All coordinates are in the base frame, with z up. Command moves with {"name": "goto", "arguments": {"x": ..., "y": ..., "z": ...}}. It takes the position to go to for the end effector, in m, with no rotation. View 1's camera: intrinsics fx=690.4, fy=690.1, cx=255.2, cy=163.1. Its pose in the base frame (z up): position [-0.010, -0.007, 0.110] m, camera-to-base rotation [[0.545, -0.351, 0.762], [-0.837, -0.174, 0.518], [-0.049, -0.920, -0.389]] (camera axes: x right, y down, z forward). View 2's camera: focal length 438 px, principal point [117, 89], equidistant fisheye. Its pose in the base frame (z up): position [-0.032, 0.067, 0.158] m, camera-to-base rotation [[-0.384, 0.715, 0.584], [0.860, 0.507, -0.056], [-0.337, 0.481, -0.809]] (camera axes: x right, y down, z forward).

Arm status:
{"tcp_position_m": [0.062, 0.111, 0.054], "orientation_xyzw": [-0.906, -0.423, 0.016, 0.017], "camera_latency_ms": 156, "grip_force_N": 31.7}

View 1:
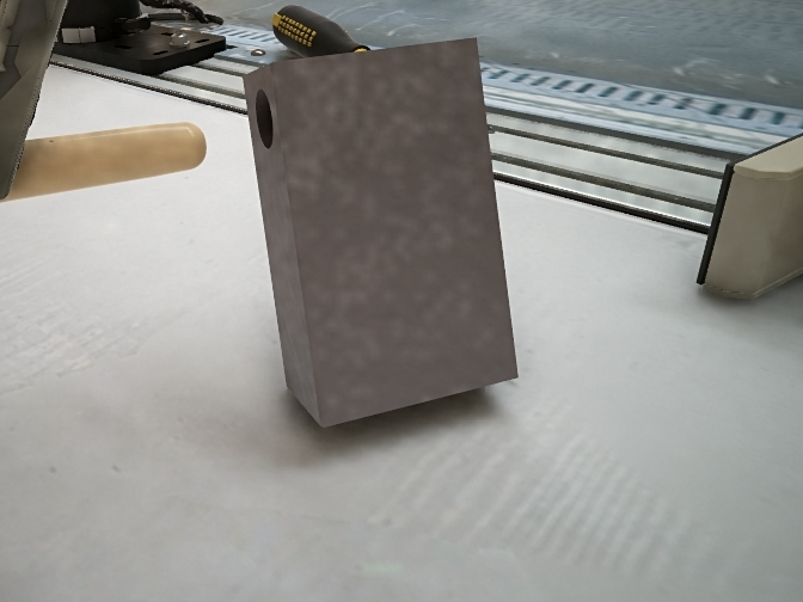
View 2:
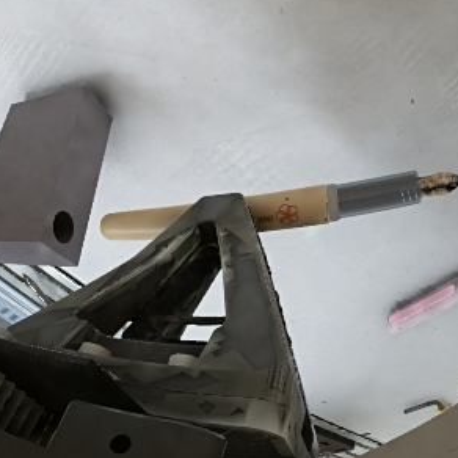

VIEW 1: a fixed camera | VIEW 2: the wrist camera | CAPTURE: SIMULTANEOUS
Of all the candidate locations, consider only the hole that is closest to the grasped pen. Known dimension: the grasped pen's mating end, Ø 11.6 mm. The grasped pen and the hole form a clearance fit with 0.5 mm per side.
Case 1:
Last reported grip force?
31.7 N
